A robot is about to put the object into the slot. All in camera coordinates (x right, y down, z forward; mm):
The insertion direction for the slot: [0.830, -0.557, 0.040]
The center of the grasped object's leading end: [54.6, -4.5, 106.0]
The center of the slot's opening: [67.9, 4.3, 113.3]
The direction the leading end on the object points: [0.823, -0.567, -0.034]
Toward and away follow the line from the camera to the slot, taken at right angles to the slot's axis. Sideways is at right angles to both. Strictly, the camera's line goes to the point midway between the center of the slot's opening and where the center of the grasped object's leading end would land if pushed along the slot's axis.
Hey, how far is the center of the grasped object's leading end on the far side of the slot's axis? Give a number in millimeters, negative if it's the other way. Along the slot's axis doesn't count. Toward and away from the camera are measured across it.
-11

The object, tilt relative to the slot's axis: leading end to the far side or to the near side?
near side

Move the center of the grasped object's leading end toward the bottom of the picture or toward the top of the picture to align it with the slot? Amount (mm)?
down, 12 mm
